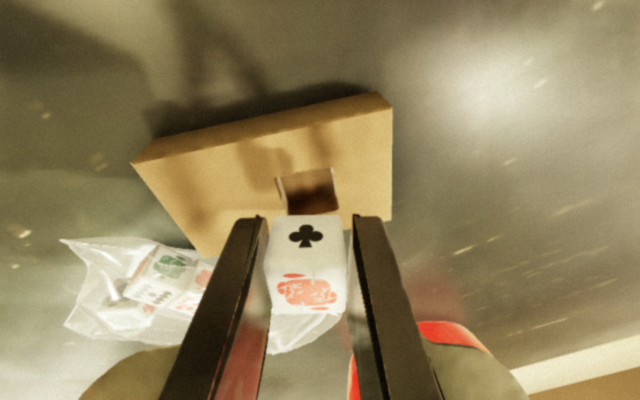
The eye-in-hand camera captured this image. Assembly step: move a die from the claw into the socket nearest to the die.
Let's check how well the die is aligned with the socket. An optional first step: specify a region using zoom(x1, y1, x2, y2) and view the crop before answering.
zoom(210, 110, 400, 300)
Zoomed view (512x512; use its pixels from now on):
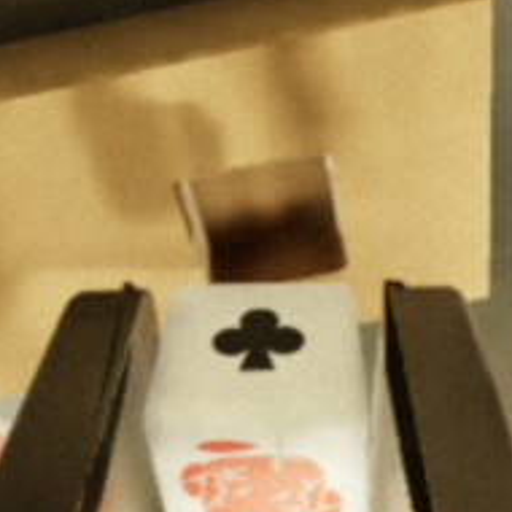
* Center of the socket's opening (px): (265, 228)
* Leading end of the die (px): (267, 346)
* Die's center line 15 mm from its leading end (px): (259, 483)
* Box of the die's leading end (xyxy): [170, 273, 352, 408]
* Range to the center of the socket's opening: 7.6 cm
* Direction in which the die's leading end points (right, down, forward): [0.00, -0.56, 0.83]
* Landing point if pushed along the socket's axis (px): (255, 231)
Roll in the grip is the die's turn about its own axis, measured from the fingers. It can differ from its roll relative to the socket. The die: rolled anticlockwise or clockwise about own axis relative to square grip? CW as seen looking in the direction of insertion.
Anticlockwise
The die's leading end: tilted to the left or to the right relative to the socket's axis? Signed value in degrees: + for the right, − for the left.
6
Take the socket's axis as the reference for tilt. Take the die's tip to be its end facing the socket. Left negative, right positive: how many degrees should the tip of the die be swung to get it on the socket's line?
-6°
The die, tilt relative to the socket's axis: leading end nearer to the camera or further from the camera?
Further
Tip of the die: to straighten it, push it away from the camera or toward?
Toward
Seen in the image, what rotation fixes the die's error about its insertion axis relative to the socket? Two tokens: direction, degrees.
anticlockwise 8
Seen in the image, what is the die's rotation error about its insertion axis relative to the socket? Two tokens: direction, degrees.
clockwise 8
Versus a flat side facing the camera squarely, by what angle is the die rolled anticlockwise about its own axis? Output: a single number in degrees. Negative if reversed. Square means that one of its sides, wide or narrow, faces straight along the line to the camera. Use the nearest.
6
